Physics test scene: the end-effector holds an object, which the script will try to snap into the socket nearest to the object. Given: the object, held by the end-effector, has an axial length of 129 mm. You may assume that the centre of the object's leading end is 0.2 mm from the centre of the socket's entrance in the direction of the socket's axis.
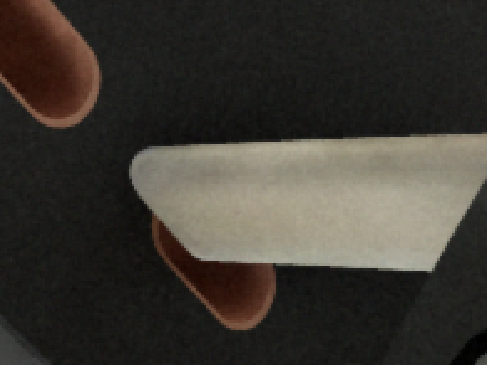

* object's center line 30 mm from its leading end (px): (406, 207)
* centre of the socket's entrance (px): (216, 255)
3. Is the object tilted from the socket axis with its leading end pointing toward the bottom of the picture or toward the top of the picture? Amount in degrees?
up, 1.0°
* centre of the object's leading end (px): (173, 204)
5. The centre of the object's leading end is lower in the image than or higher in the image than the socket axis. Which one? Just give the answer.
higher
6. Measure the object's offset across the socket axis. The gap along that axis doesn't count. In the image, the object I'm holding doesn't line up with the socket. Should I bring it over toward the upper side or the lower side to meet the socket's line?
lower
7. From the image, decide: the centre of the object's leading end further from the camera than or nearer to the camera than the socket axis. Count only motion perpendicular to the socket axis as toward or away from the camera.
nearer
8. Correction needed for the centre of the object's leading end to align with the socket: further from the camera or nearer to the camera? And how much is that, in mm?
further, 5 mm
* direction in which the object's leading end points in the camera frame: [-0.67, 0.05, 0.74]
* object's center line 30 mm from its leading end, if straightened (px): (407, 200)
